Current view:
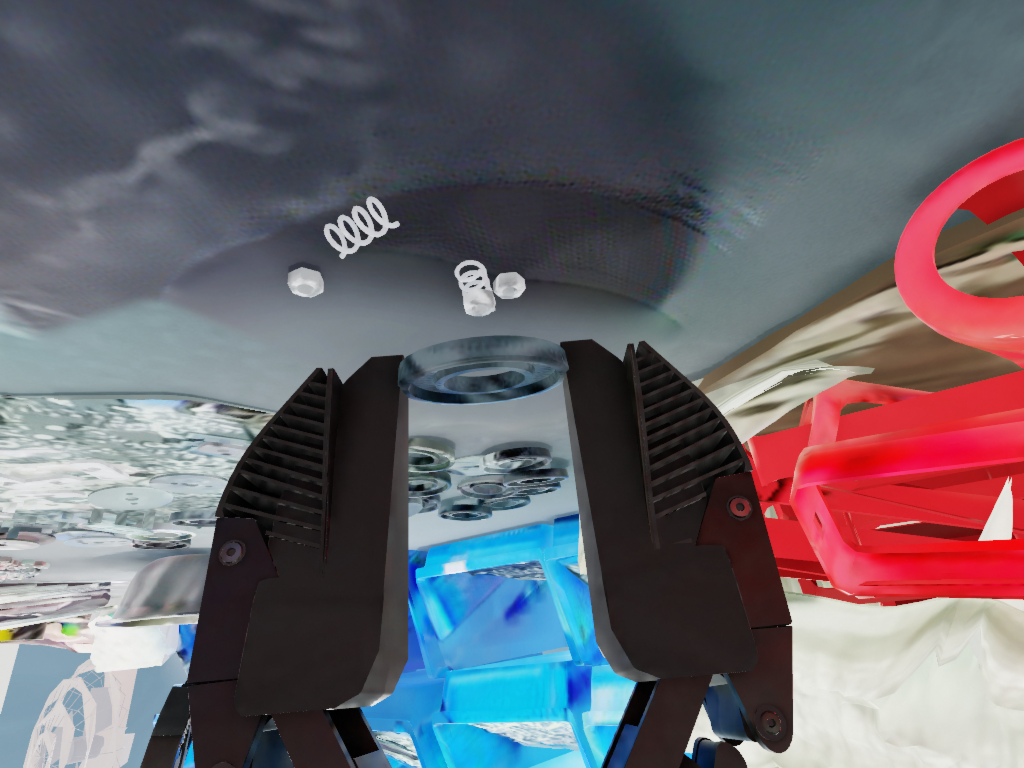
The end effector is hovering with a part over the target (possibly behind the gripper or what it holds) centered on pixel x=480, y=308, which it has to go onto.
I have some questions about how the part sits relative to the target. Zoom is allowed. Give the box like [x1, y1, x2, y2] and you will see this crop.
[340, 190, 610, 460]
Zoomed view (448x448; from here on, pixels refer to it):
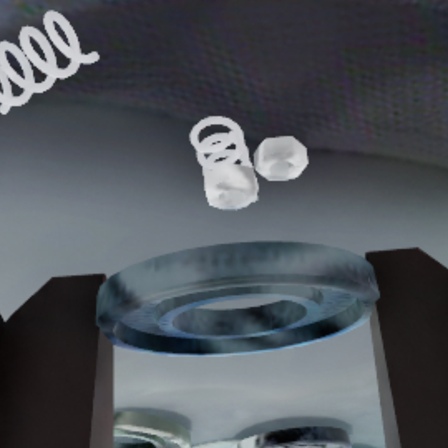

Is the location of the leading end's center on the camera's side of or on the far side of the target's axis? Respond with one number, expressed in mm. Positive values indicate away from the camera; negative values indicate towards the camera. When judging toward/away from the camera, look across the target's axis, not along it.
-2.4

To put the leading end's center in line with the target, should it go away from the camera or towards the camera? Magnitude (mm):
2.4 mm away

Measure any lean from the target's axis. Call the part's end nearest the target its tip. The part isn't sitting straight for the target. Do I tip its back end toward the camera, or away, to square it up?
Toward
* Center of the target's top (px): (233, 197)
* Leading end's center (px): (237, 290)
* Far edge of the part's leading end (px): (240, 325)
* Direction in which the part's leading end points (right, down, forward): [-0.10, -0.96, 0.25]
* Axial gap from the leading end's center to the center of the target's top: 20.3 mm
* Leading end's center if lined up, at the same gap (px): (241, 296)
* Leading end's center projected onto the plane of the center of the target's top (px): (229, 190)
